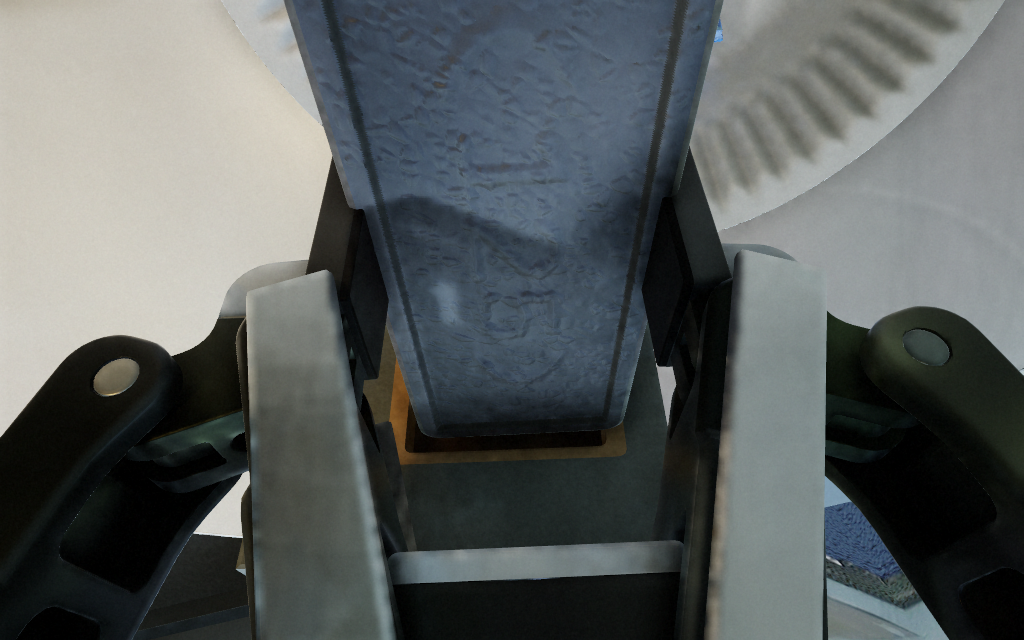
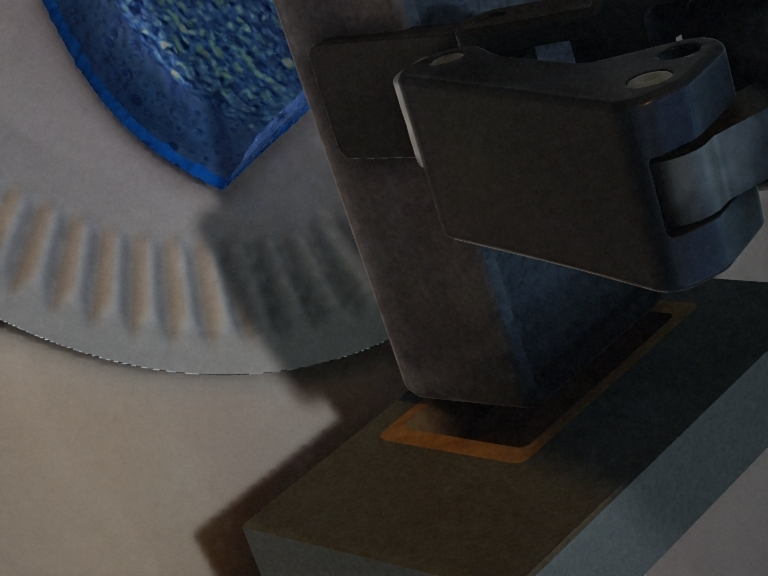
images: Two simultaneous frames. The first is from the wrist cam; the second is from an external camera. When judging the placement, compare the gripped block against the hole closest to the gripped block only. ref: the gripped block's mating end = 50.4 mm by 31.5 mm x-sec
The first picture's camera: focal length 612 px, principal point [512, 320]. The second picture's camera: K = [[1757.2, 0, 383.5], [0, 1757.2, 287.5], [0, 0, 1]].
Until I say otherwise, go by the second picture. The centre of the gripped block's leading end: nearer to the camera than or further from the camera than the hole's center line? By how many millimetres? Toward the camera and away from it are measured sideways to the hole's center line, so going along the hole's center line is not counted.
4.0 mm further
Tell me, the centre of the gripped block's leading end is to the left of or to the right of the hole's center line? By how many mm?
1.7 mm right
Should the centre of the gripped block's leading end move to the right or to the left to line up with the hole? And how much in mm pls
1.7 mm left
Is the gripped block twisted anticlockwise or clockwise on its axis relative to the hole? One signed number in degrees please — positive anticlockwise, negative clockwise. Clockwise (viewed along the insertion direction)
1.4
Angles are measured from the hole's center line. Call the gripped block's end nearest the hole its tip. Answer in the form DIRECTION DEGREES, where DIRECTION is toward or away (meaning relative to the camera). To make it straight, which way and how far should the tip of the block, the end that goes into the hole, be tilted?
away 1.8
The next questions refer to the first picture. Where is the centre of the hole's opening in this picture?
[504, 393]
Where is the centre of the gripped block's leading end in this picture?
[519, 383]
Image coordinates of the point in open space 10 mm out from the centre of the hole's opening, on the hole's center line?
[502, 374]
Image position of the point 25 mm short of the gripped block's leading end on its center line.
[517, 327]
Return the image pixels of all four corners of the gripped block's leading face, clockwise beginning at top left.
[432, 340], [599, 331], [615, 431], [428, 441]
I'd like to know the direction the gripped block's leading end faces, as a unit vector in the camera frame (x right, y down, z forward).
[0.03, 0.61, 0.79]
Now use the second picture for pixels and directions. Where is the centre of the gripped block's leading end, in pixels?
[542, 350]
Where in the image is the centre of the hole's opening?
[540, 370]
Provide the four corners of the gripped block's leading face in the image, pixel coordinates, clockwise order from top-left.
[414, 402], [549, 293], [668, 299], [534, 415]
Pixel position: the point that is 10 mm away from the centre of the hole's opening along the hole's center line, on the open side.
[526, 326]
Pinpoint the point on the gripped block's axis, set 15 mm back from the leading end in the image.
[522, 283]
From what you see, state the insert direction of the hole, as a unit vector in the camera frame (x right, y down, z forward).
[0.30, 0.88, 0.38]
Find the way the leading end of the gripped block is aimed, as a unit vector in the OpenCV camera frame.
[0.30, 0.89, 0.35]
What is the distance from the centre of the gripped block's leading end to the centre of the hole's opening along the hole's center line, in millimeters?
2.1
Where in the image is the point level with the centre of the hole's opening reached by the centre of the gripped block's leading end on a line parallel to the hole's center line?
[545, 359]
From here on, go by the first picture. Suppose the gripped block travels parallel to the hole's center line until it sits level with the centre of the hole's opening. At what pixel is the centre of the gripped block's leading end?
[519, 387]
